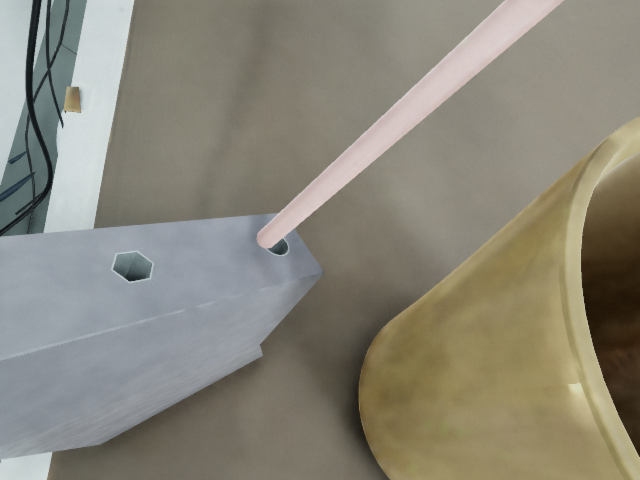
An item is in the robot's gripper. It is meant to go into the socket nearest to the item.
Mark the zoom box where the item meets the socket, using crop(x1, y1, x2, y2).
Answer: crop(190, 180, 330, 320)
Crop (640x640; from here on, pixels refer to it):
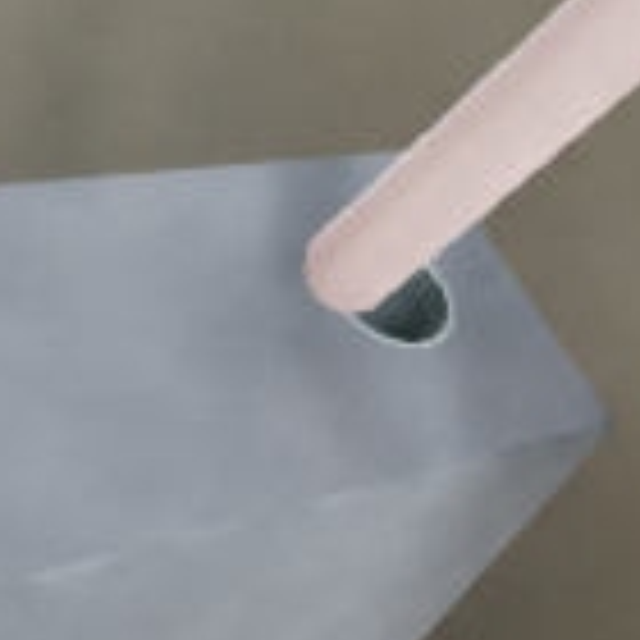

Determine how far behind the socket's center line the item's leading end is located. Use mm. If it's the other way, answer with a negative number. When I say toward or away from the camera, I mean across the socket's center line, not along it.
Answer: -8

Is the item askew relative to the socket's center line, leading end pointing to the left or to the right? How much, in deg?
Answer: left, 10°

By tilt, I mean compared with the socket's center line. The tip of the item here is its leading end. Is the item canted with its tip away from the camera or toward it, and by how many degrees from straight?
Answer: Tip away from the camera, 4°

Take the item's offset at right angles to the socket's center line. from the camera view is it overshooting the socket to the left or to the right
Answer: to the left

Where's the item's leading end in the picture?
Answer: (331, 284)

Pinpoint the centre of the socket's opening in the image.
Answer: (390, 290)

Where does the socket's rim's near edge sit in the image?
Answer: (365, 325)

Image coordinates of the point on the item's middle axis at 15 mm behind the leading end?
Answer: (486, 146)

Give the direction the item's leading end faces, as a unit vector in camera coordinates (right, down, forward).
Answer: [-0.63, 0.49, 0.60]

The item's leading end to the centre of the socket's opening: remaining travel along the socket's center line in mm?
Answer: 4 mm

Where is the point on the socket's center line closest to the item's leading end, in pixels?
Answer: (419, 251)

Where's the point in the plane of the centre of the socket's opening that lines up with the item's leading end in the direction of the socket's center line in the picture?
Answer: (302, 325)

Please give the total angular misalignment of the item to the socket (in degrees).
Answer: 10°
